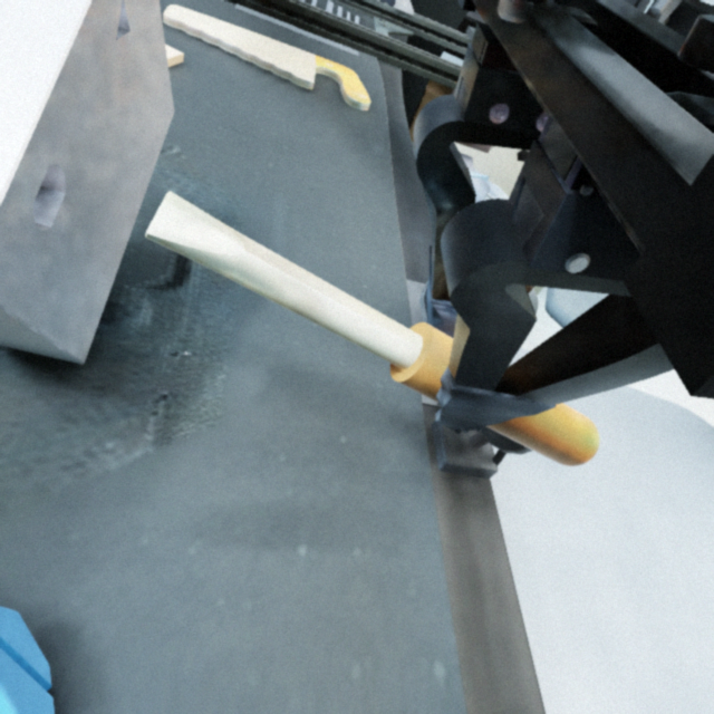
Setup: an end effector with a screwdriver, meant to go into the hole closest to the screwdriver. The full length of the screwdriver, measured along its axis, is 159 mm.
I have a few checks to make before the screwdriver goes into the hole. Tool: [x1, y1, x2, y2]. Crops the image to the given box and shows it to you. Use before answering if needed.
[0, 0, 420, 420]
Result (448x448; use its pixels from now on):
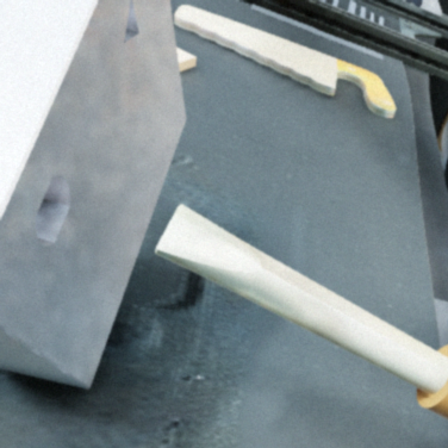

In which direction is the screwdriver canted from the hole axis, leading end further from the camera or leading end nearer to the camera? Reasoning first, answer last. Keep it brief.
If it were straight, the screwdriver would be seen about 77° from end-on
It's seen about 86° from end-on
Its rear end leans 86 - 77 = 9° further from the camera, so its leading end points nearer to the camera
Answer: Nearer

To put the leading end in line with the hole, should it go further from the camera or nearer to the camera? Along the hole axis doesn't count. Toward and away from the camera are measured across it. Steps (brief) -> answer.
Leading end at (166, 227), hole at (53, 211)
Gap along the axis ≈ 23.4 mm
Pushed straight in, it lands at (50, 192)
Its miss has a component of 6.4 px nearer to the camera
Scale that way ≈ 2.26 px/mm
Offset = 6.4 / 2.26 = 2.8 mm
Answer: Further
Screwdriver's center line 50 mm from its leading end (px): (358, 332)
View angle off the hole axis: 67°
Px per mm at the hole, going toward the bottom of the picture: 4.7
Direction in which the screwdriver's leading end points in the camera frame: [-0.82, -0.42, -0.40]
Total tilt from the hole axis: 16°
